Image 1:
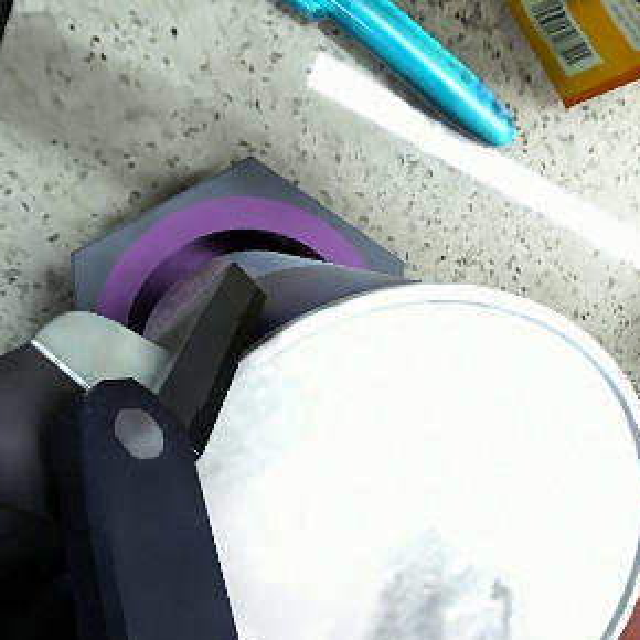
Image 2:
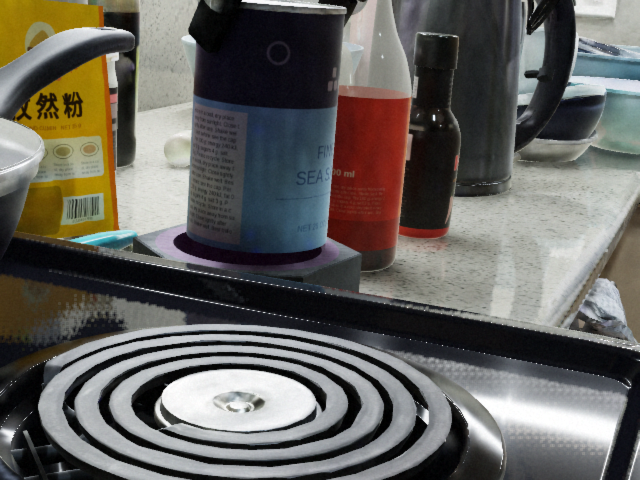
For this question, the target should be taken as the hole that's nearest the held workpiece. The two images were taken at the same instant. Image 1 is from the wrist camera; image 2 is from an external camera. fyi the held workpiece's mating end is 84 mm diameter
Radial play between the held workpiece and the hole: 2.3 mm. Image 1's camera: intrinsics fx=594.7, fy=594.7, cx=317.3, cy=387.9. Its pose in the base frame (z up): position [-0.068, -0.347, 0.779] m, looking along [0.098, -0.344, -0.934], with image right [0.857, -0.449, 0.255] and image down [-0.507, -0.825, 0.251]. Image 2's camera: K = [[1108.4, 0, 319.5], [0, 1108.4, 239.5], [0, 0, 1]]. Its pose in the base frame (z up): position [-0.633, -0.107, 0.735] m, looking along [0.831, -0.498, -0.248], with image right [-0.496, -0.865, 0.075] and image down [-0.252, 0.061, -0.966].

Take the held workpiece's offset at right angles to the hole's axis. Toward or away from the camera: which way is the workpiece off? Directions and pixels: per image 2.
Away from the camera

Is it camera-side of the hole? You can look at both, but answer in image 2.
No.

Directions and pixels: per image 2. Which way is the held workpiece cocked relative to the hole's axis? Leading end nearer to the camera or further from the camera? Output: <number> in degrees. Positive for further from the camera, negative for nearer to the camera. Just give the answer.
-0.6

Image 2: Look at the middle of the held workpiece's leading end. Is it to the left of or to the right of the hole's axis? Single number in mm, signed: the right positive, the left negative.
5

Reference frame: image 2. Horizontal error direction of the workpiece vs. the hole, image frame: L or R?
R
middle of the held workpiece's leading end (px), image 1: (258, 369)
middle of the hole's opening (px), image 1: (249, 353)
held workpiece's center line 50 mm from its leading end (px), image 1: (288, 407)
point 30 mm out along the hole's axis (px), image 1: (262, 371)
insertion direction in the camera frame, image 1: [-0.25, -0.25, 0.93]
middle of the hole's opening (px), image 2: (247, 244)
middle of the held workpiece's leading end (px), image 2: (256, 235)
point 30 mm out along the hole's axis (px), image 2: (250, 195)
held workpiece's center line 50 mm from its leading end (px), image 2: (261, 152)
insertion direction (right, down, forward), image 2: [-0.08, 0.97, 0.25]
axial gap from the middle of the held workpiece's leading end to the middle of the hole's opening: 6 mm
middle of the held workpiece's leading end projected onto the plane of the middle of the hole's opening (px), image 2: (256, 244)
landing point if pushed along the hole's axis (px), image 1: (255, 365)

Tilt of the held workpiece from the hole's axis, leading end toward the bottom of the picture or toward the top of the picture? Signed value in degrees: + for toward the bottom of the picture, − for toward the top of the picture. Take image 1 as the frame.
0.3
